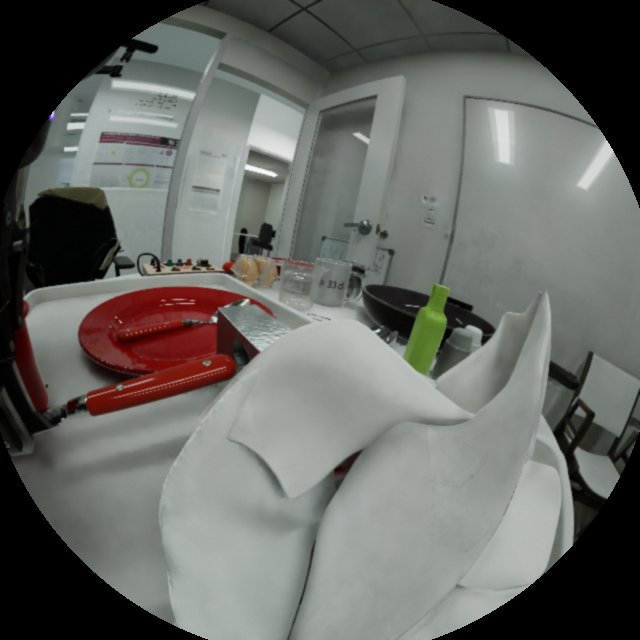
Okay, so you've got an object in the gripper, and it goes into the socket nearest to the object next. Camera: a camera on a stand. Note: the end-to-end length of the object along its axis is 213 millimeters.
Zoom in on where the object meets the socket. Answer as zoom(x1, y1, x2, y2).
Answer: zoom(90, 280, 290, 480)
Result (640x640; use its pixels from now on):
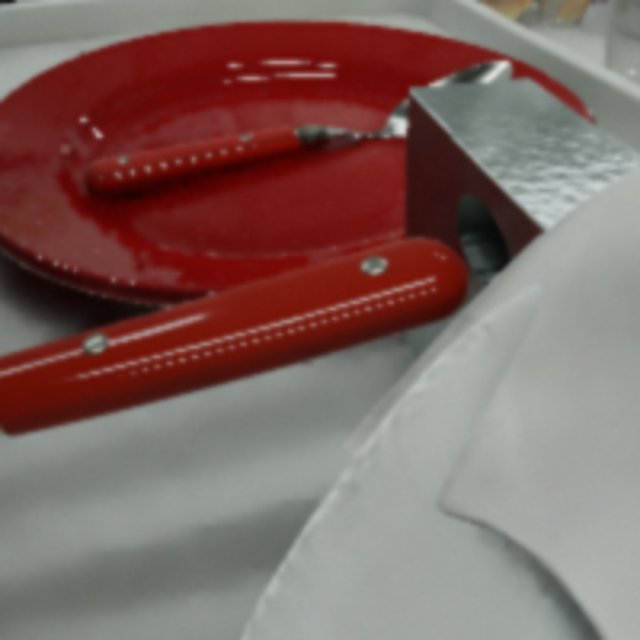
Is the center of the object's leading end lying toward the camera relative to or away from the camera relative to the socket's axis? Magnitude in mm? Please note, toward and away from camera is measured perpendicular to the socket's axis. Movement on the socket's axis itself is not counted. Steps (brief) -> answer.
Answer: Leading end at [464, 267], socket at [482, 243]
Gap along the axis ≈ 5.3 mm
Pushed straight in, it lands at [489, 261]
Its miss has a component of 3.2 px toward the camera
Scale that way ≈ 2.1 px/mm
Offset = 3.2 / 2.1 = 1.5 mm
So: toward, 1.5 mm
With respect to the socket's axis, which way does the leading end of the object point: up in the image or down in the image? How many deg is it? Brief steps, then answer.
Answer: Leading end at [464, 267]
50 mm back along its center line: [198, 343]
If it were straight, that would be at [192, 322]
The difference has a component of 23.0 px down in the image
At about 6.35 px/mm, that's 23.0 / 6.35 = 3.6 mm
Its back end leans asin(3.6 / 50) = 4° that way, so its leading end points up in the image
So: up, 4°
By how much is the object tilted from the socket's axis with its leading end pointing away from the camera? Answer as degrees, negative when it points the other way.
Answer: -3
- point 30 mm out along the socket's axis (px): [328, 274]
